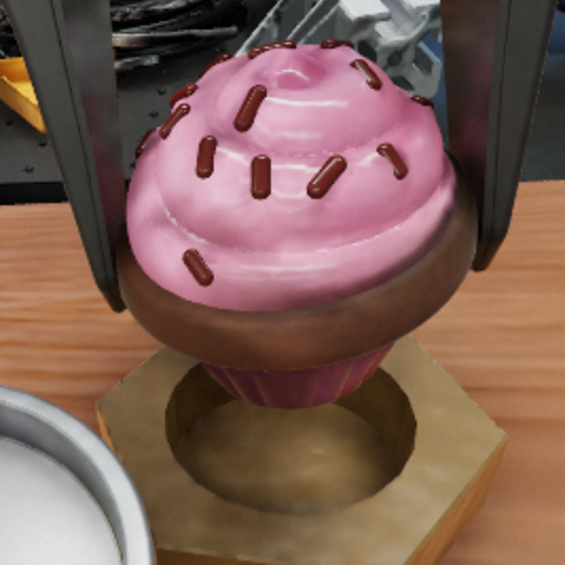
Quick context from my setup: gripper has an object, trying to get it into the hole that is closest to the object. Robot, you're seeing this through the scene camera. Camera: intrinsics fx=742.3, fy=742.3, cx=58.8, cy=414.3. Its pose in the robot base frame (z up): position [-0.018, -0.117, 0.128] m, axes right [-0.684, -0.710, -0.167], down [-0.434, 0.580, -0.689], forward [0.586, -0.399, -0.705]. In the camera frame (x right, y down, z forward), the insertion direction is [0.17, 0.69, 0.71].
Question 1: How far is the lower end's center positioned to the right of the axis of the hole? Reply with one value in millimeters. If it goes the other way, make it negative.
0.4
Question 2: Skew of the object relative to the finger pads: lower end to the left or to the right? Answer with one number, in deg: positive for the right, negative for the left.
1
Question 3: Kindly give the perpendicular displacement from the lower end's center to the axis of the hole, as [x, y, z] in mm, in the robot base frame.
[0.5, 0.0, 0.0]
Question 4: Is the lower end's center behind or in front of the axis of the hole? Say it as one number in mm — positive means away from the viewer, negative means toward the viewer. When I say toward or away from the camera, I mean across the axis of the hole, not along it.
-0.2
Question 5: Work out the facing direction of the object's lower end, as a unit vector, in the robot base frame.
[-0.04, -0.12, -0.99]
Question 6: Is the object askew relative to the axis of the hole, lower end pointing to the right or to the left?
right
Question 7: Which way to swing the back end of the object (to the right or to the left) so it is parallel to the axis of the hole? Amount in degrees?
right, 6°
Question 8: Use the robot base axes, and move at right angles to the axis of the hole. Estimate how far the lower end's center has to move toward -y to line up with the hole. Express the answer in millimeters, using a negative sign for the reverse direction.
0.0
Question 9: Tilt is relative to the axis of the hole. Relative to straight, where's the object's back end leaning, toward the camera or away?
It's leaning toward the camera.
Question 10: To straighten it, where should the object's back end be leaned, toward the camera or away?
It should be leaned away from the camera.
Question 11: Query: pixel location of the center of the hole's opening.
[285, 416]
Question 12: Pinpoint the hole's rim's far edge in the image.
[291, 337]
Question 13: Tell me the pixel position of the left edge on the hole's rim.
[165, 408]
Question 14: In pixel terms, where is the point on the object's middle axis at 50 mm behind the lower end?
[271, 67]
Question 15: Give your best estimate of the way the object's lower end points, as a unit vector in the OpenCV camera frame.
[0.28, 0.63, 0.72]
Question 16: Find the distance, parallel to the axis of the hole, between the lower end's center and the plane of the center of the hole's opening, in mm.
17.6 mm
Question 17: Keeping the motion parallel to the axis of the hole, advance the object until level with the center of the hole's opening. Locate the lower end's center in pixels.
[287, 417]
